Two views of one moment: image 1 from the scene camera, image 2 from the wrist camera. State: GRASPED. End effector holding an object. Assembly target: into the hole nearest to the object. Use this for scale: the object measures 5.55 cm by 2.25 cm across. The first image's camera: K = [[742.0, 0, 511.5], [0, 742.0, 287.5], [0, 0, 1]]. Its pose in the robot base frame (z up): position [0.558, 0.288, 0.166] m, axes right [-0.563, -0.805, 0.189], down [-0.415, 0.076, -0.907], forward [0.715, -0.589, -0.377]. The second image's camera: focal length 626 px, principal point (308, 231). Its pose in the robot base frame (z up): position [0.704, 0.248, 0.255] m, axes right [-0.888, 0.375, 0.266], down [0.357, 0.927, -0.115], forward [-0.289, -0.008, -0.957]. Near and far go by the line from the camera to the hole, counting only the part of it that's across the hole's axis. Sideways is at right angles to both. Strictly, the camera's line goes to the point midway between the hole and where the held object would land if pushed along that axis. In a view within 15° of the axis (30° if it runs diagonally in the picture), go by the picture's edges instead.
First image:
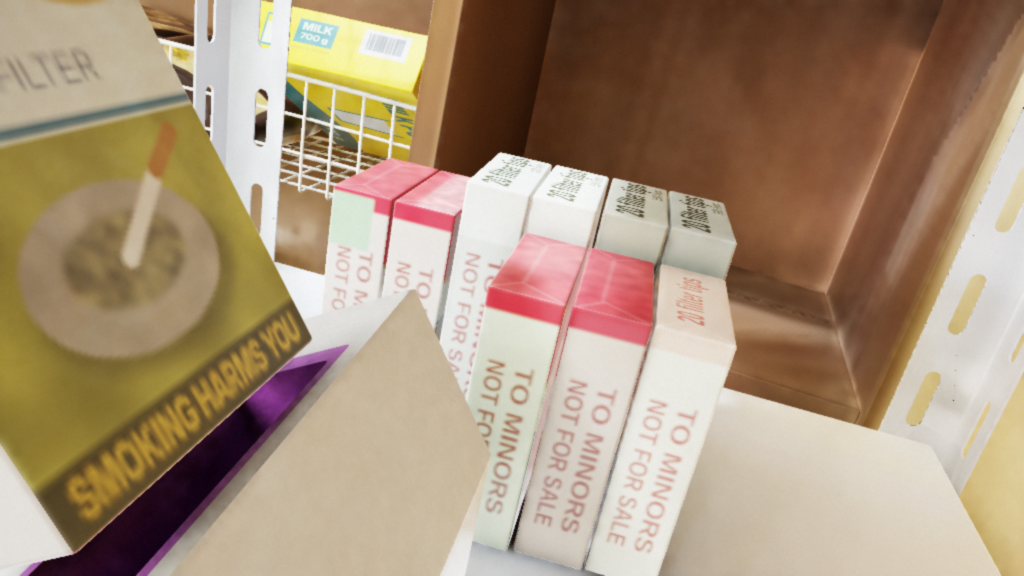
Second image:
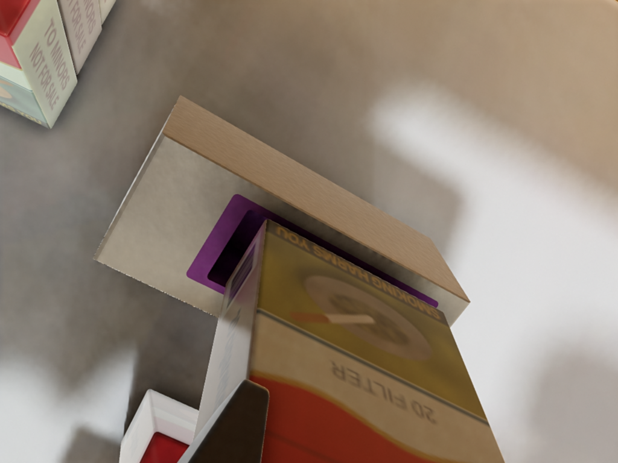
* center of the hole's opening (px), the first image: (187, 465)
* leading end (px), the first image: (166, 439)
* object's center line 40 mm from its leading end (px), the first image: (17, 189)
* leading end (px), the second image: (336, 298)
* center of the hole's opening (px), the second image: (316, 289)
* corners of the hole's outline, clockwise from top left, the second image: (248, 208), (421, 300), (375, 361), (205, 277)
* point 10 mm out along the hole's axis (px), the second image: (319, 308)
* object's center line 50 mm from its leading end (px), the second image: (351, 427)
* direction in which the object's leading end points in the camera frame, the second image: [-0.02, -0.41, 0.91]
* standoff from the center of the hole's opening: 7.0 mm
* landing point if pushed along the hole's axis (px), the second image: (333, 285)
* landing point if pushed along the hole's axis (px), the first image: (190, 476)

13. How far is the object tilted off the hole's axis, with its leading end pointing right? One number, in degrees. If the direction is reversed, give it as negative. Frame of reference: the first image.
-1

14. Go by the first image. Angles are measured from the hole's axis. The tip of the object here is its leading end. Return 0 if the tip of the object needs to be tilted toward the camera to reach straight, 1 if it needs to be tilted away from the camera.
1

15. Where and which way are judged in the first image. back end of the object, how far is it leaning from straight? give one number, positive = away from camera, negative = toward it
+4°

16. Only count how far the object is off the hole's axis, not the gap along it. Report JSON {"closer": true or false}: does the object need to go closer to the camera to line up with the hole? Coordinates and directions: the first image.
{"closer": false}

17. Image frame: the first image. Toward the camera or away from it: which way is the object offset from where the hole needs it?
Toward

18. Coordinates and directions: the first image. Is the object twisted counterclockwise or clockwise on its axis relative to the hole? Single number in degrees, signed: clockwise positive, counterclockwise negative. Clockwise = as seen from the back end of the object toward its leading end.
-1

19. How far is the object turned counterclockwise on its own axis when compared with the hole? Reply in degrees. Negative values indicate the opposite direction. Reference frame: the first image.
1

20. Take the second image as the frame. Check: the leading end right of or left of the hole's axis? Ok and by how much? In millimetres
right, 4.9 mm

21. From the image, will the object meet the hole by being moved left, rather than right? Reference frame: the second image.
Yes
